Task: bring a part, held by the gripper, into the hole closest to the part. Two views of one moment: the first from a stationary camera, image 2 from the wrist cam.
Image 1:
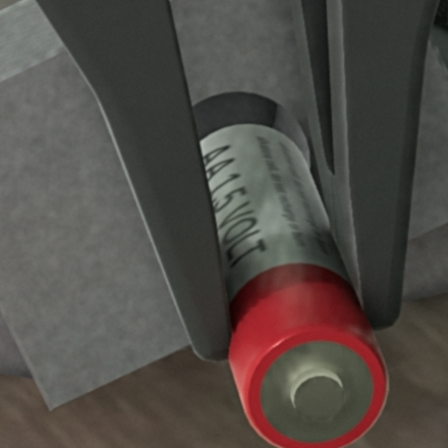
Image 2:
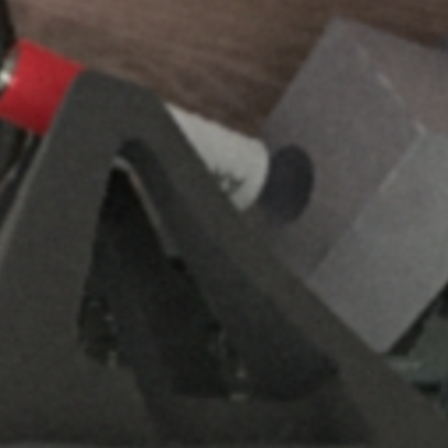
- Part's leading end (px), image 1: (242, 182)
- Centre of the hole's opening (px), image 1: (235, 164)
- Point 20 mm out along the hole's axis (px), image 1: (256, 208)
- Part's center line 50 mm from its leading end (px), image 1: (318, 398)
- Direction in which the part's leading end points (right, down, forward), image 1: [-0.08, -0.40, 0.91]
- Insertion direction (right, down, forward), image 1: [-0.04, -0.23, 0.97]
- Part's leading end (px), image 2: (248, 177)
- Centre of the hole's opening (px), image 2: (286, 185)
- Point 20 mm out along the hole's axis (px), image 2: (198, 166)
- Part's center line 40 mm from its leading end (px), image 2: (51, 96)
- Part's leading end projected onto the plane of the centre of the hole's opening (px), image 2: (287, 185)
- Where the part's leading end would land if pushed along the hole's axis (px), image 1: (233, 162)
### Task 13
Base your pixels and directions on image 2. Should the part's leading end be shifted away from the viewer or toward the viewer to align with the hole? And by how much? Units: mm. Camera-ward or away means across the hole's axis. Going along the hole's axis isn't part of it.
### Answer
Away, 0.3 mm
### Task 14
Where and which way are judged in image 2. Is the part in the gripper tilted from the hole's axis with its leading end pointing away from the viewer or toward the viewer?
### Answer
Toward
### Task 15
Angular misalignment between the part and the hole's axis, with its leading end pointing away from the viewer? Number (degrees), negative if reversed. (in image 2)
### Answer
-7.1
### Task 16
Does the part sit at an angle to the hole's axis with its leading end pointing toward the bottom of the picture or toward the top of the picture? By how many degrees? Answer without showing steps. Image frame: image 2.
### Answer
Down, 8.2°
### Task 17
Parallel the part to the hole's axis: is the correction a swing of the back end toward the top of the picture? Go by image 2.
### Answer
No
